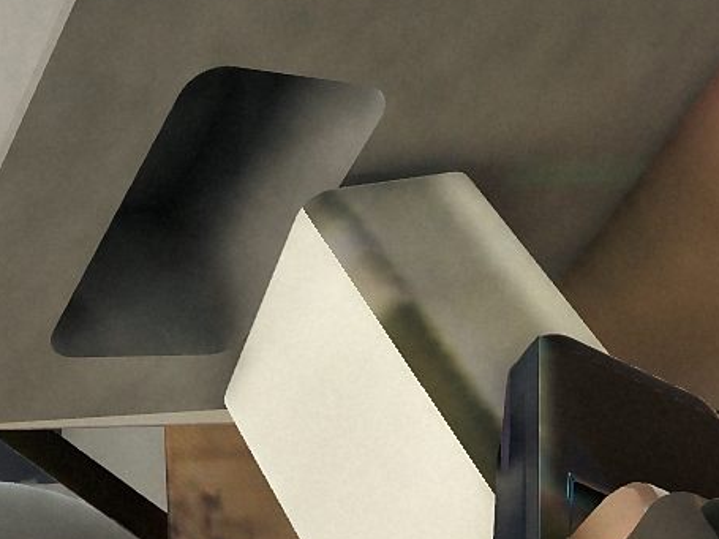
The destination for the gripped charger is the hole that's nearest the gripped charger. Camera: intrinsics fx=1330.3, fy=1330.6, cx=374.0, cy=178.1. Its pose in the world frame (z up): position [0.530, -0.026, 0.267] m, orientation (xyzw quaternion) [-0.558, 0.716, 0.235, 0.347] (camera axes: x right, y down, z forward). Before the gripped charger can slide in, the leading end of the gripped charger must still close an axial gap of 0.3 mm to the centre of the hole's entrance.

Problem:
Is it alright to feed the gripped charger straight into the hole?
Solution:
Not yet. Twist the gripped charger 12 degrees clockwise, as seen from its rear end. Move the gripped charger 8 mm left and 23 mm towards the camera. Then slide it straight in.
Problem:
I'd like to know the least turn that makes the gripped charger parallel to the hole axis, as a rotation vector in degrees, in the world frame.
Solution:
[-1, 1, 0]
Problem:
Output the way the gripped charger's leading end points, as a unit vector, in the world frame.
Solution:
[0.84, 0.54, 0.03]
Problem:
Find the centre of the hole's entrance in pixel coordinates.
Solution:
(217, 225)
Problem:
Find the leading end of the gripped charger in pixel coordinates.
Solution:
(340, 292)
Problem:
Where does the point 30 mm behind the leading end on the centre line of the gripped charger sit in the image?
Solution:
(473, 495)
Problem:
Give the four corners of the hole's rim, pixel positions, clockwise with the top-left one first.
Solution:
(191, 60), (398, 89), (237, 353), (38, 359)
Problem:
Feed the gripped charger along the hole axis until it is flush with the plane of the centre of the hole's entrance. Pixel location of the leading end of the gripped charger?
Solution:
(339, 290)
